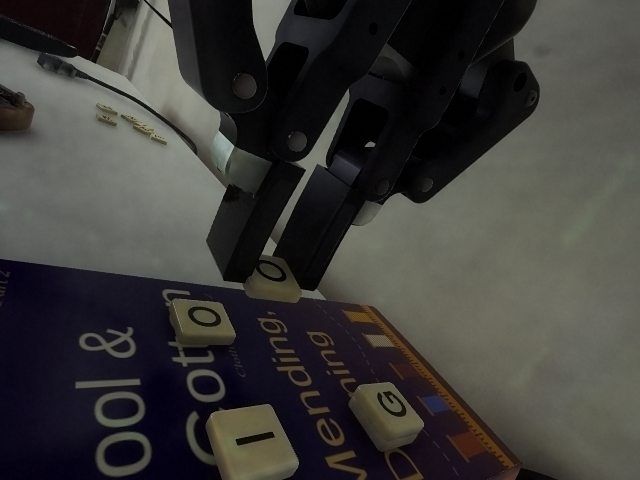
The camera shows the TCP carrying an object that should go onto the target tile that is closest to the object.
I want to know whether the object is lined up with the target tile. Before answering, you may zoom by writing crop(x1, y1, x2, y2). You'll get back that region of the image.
crop(150, 200, 390, 440)
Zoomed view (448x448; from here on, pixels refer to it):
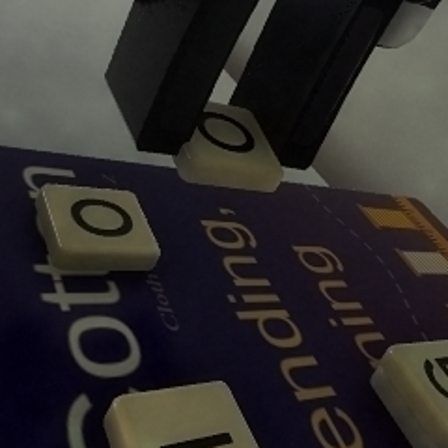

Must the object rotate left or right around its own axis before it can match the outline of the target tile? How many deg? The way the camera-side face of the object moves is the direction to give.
1.4° right

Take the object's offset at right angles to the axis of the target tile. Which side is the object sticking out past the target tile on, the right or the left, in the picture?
right

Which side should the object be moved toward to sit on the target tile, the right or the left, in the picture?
left

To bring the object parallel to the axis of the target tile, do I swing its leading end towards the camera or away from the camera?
Towards

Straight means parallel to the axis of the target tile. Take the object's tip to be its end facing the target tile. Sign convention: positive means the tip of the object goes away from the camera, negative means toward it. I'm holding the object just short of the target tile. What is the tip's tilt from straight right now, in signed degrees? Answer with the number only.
5.9

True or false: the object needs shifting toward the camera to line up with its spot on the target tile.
False

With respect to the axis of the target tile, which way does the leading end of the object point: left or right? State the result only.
Left

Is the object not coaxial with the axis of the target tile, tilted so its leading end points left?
Yes

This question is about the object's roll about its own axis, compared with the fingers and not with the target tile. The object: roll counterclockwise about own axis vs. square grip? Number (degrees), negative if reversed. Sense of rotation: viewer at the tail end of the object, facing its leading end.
-1.1

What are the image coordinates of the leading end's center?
[214, 150]

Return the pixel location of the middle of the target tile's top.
[102, 216]

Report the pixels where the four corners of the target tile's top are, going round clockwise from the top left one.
[40, 180], [135, 189], [165, 254], [61, 251]

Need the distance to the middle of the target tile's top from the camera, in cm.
13.1 cm

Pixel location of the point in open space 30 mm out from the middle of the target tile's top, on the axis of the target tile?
[166, 80]

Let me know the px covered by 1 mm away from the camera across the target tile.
3.2

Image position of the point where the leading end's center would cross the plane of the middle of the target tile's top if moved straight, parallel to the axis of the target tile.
[163, 249]

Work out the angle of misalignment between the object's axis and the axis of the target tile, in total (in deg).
6.7
